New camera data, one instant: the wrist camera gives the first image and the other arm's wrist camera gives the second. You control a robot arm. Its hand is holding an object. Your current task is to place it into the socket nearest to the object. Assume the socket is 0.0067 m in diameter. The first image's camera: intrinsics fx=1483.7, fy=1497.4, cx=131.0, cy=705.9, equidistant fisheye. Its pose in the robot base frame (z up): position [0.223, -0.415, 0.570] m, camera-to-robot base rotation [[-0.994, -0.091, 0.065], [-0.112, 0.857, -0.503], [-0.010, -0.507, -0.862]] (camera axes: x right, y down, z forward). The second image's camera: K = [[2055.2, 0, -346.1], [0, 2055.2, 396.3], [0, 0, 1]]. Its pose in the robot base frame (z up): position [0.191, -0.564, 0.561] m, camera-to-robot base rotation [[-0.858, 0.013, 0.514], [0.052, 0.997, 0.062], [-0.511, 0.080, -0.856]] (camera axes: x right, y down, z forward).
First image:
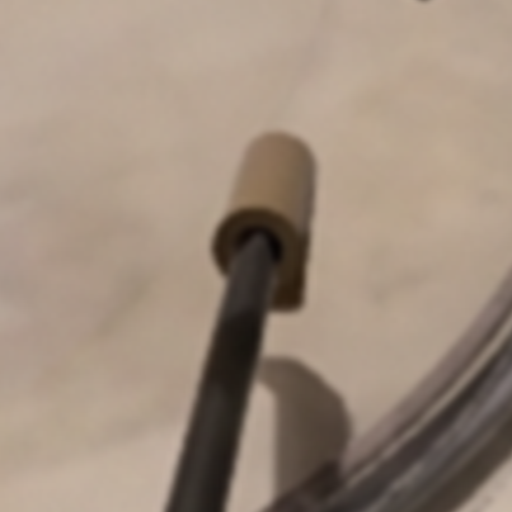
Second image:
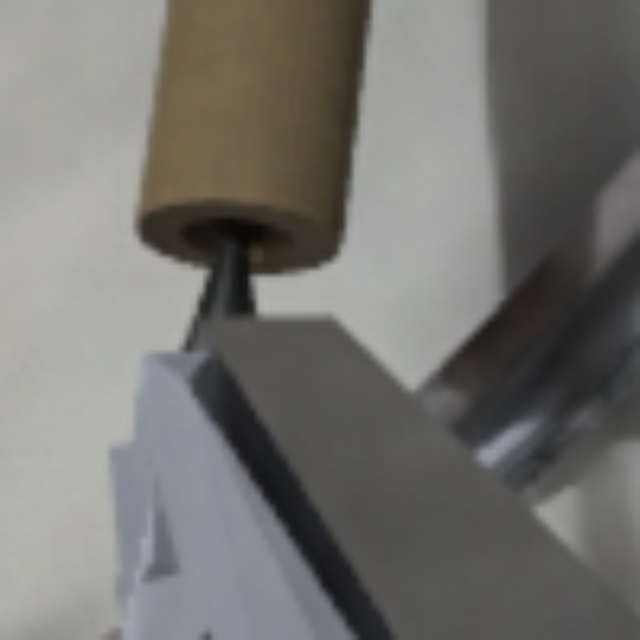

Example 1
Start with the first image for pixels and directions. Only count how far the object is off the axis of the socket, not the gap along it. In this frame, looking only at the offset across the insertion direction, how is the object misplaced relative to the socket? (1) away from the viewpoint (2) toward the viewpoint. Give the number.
2

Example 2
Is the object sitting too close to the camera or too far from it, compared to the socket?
Too close

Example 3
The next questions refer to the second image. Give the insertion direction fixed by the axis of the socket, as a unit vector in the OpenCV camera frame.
[0.19, -0.95, 0.25]

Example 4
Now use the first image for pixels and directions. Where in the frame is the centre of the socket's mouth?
x=257, y=250

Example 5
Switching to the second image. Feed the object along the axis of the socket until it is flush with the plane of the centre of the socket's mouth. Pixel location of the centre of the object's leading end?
x=235, y=227

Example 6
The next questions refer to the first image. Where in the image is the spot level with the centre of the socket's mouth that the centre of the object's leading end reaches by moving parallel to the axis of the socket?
x=261, y=237

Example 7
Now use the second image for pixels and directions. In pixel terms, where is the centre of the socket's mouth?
x=236, y=239

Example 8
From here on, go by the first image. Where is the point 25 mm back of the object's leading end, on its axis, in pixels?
x=237, y=334

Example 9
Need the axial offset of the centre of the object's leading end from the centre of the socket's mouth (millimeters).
1.0

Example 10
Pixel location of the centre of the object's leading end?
x=260, y=239

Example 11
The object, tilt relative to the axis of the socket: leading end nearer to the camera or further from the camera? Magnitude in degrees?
8° nearer

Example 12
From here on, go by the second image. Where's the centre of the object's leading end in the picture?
x=233, y=243

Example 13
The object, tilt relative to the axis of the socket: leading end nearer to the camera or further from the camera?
nearer

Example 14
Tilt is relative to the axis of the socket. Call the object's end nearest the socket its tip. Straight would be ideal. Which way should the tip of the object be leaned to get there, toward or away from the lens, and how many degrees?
Away from the lens, 8°
